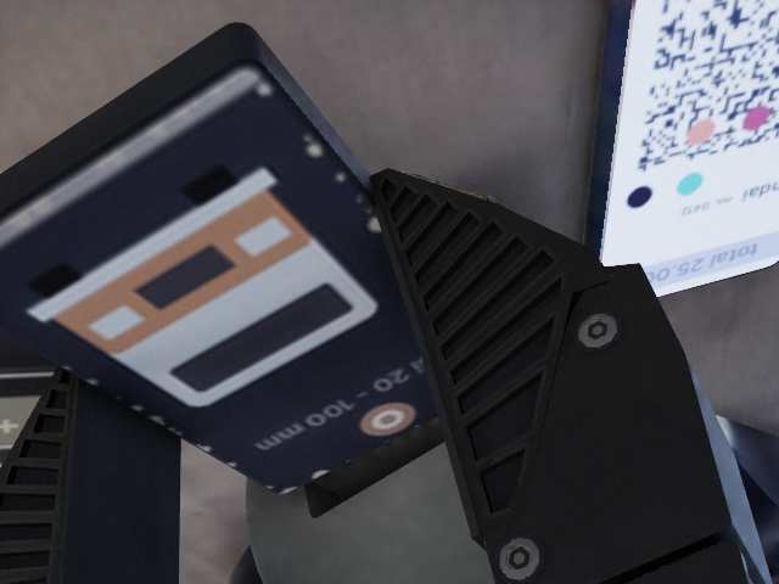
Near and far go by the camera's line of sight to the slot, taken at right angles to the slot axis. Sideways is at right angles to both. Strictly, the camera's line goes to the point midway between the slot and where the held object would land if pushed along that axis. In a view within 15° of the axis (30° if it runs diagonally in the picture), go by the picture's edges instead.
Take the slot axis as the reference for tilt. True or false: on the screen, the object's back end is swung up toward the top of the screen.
True
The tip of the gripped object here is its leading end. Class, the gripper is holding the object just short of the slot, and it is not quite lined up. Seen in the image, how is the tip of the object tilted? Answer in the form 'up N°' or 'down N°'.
down 5°
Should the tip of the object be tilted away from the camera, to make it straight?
No
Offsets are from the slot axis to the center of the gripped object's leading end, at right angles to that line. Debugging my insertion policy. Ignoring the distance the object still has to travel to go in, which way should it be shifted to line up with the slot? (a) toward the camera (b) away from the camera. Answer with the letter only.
a
